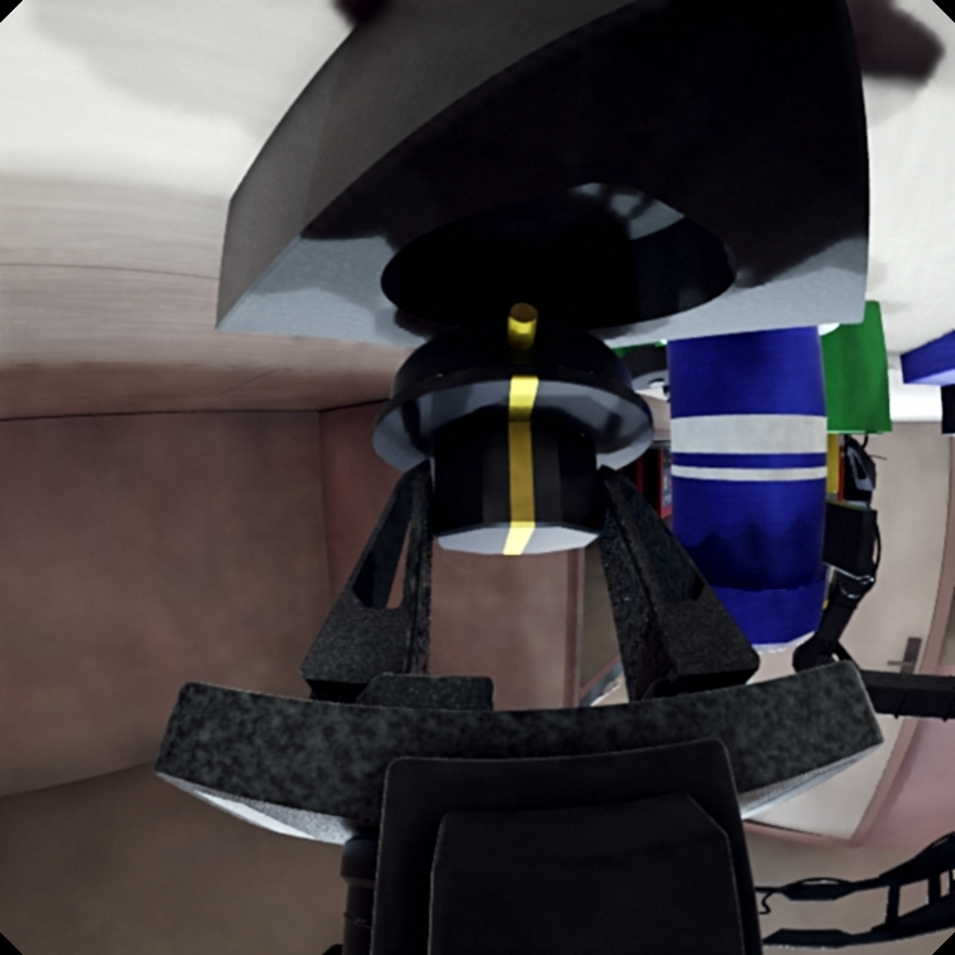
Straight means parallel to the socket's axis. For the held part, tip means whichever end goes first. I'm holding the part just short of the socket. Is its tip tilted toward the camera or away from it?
Away from the camera.

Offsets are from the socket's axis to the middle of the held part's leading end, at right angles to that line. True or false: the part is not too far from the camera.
False

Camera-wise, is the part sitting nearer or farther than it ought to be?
farther

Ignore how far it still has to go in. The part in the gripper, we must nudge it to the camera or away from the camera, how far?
To the camera, 32 mm.

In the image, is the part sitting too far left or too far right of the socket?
Left

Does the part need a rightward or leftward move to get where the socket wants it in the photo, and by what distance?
Rightward, 14 mm

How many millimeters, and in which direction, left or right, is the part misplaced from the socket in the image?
14 mm, left
